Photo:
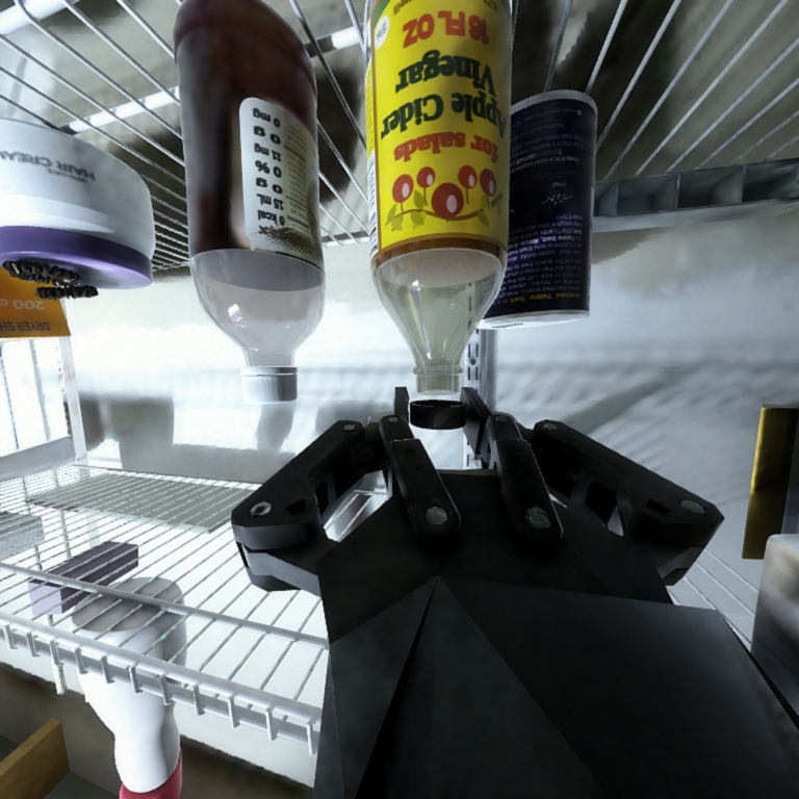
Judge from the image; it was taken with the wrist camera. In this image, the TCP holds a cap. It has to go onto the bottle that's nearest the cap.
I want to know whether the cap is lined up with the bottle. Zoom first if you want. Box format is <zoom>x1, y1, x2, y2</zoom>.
<zoom>380, 350, 490, 460</zoom>
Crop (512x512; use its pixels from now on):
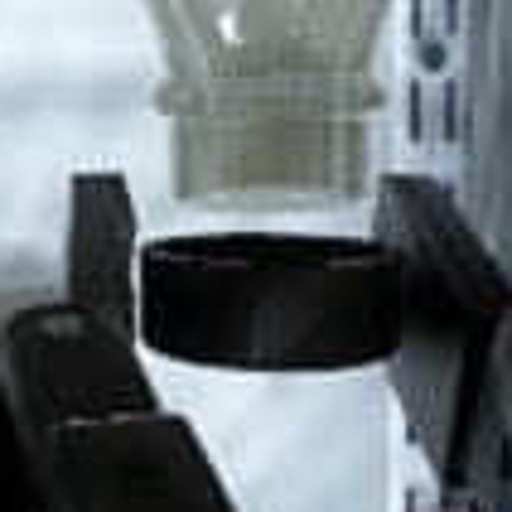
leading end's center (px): x=270, y=247
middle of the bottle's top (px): x=268, y=203
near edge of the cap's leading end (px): x=270, y=266
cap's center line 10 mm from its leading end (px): x=268, y=333
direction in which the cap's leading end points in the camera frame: [0.00, -0.99, -0.12]
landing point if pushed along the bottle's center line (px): x=270, y=211
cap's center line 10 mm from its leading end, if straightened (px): x=270, y=333
